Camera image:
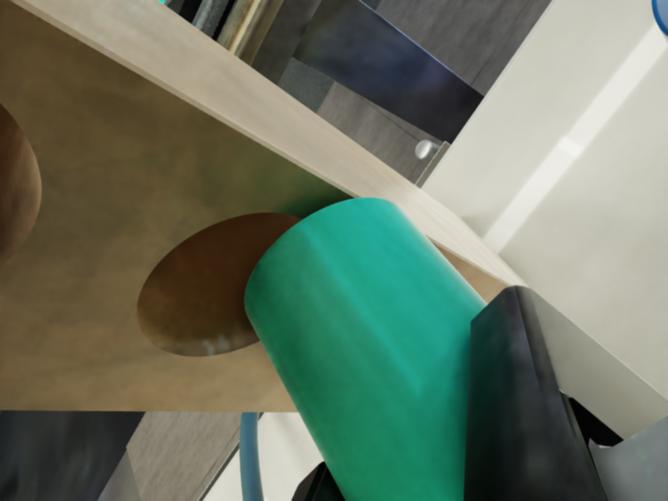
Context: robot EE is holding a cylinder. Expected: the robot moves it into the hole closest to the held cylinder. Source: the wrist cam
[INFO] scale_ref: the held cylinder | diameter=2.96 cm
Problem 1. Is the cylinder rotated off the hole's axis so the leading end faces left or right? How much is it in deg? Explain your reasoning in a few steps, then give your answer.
Leading end at [329, 268]
30 mm back along its center line: [444, 432]
If it were straight, that would be at [440, 431]
The difference has a component of 4.5 px right
At about 7.92 px/mm, that's 4.5 / 7.92 = 0.6 mm
Its rear end leans asin(0.6 / 30) = 1° that way, so its leading end points left
=> 1 degree left
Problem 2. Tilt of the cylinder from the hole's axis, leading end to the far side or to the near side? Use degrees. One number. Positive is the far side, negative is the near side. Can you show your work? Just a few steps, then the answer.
If it were straight, the cylinder would be seen about 55° from end-on
It's seen about 58° from end-on
Its rear end leans 58 - 55 = 3° to the far side, so its leading end points to the near side
=> -3
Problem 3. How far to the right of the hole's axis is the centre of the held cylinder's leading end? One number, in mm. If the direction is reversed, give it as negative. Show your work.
Leading end at [329, 268], hole at [240, 291]
Gap along the axis ≈ 2.9 mm
Pushed straight in, it lands at [320, 256]
Its miss has a component of 86.7 px right
Scale that way ≈ 6.29 px/mm
Offset = 86.7 / 6.29 = 13.8 mm
=> 13.8
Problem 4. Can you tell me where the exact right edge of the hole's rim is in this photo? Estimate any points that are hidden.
[325, 241]
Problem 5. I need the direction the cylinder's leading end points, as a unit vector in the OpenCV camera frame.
[-0.49, -0.67, 0.55]
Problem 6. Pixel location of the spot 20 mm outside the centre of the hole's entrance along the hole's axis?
[294, 397]
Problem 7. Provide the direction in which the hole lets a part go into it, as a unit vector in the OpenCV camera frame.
[-0.47, -0.65, 0.60]
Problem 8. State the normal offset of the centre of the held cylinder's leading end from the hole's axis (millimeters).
14.1
